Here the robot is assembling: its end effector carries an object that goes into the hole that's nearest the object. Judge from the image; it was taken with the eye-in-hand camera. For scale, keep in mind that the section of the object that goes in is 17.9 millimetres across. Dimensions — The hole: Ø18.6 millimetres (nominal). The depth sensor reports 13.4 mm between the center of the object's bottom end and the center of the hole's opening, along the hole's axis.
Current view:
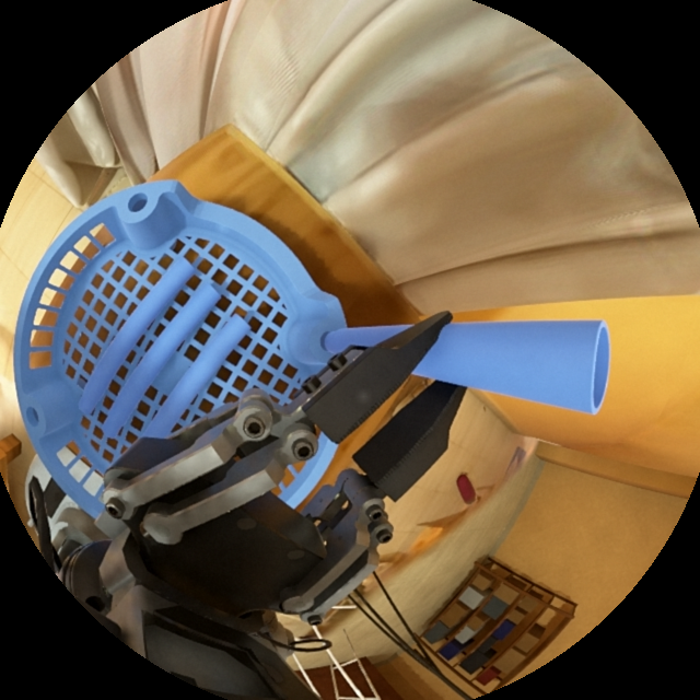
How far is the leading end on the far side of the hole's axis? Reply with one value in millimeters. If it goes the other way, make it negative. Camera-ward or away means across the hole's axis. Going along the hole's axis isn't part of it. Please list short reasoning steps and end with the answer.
Leading end at [334, 342], hole at [330, 341]
Gap along the axis ≈ 13.4 mm
Pushed straight in, it lands at [328, 341]
Its miss has a component of 1.9 px closer to the camera
Scale that way ≈ 1.07 px/mm
Offset = 1.9 / 1.07 = 1.8 mm
Answer: -1.8
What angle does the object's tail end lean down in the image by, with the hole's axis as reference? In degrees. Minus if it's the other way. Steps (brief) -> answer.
Leading end at [334, 342]
50 mm back along its center line: [359, 344]
If it were straight, that would be at [366, 344]
The difference has a component of 0.5 px down in the image
At about 1.58 px/mm, that's 0.5 / 1.58 = 0.3 mm
Its tail end leans asin(0.3 / 50) = 0° that way
Answer: 0
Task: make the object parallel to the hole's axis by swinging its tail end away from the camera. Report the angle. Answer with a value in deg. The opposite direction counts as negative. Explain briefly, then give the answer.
If it were straight, the object would be seen about 24° from end-on
It's seen about 19° from end-on
Its tail end leans 24 - 19 = 5° closer to the camera, so its leading end points farther from the camera
Answer: 5
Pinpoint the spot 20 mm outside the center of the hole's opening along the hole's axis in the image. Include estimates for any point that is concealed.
[340, 342]
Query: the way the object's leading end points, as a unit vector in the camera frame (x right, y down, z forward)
[-0.37, -0.06, 0.93]
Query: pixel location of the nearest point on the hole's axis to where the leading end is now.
[336, 341]
